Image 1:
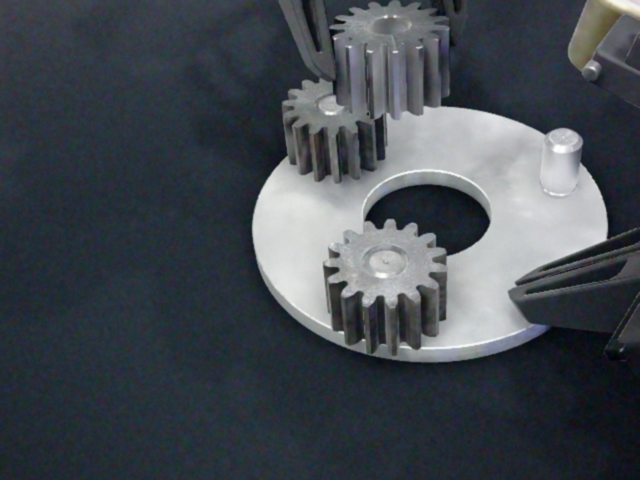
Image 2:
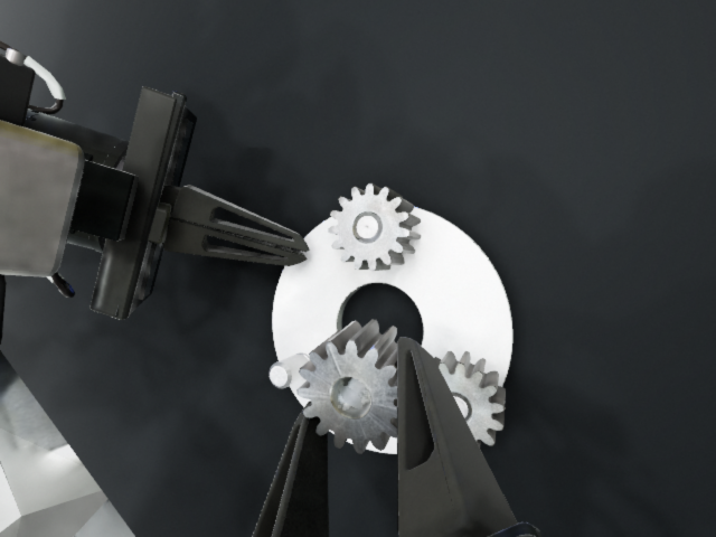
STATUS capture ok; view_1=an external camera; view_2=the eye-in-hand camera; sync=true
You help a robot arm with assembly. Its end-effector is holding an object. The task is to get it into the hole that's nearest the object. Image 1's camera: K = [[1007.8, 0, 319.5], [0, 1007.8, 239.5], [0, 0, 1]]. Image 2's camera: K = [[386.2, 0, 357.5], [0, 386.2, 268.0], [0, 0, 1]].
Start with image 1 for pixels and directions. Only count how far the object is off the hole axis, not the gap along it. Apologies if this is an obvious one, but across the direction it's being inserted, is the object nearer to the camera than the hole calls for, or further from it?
further
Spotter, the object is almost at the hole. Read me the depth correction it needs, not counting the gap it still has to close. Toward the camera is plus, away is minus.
+10.8 mm
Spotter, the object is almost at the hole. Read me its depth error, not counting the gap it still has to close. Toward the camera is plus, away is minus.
-10.8 mm
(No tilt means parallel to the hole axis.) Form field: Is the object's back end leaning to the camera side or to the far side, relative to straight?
The back end leans 8° to the far side.
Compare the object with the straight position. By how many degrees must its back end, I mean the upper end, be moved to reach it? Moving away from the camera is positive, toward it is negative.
-8°
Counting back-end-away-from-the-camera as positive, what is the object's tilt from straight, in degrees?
8 degrees
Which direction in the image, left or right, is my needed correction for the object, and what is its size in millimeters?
Right, 12.5 mm
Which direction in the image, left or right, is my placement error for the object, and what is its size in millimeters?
Left, 12.5 mm
